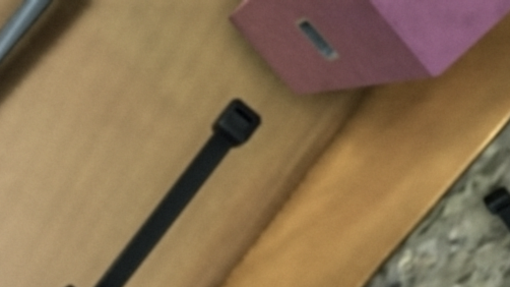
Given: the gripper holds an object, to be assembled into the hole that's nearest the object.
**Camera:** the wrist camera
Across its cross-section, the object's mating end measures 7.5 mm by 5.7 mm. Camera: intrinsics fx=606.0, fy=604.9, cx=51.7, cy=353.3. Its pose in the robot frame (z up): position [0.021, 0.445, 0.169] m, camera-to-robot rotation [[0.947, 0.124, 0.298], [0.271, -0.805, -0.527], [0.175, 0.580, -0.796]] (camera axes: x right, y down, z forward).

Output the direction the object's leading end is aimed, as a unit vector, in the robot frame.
[0.47, 0.86, -0.20]

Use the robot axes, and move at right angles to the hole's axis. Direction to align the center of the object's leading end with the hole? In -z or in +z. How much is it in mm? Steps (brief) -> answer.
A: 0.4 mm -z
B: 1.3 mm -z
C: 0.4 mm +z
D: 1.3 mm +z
Move right ≈ 0.1 mm, along [0.78, -0.40, 0.49]
Move away from the camera ≈ 1.6 mm, along [0.43, -0.22, -0.87]
z: 0.1 × 0.49 + 1.6 × -0.87 = -1.3 mm
So: B

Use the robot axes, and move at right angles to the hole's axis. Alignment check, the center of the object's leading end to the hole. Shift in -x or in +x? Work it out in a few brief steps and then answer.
Move right ≈ 0.1 mm, along [0.78, -0.40, 0.49]
Move away from the camera ≈ 1.6 mm, along [0.43, -0.22, -0.87]
x: 0.1 × 0.78 + 1.6 × 0.43 = 0.8 mm
So: +x

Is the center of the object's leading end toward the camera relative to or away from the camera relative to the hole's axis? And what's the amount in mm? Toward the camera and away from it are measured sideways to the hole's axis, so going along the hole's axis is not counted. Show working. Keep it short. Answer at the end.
Leading end at (247, 109), hole at (316, 39)
Gap along the axis ≈ 16.8 mm
Pushed straight in, it lands at (318, 37)
Its miss has a component of 2.6 px toward the camera
Scale that way ≈ 1.64 px/mm
Offset = 2.6 / 1.64 = 1.6 mm
So: Toward, 1.6 mm

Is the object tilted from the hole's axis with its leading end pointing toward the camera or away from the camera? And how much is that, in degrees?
Away, 11°

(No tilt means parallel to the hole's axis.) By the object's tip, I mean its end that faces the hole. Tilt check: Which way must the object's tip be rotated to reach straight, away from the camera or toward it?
The tip must be rotated 11° toward the camera.

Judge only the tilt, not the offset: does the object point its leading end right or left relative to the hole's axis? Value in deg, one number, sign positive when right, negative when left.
-4

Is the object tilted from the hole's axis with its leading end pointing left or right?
Left

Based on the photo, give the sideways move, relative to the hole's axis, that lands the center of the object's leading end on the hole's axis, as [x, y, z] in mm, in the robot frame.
[0.7, -0.4, -1.4]

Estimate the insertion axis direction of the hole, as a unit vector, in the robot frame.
[0.46, 0.89, 0.00]
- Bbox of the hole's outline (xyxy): [297, 19, 337, 58]
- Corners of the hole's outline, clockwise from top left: (297, 25), (307, 19), (337, 54), (326, 58)
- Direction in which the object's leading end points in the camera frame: [0.64, -0.75, -0.16]
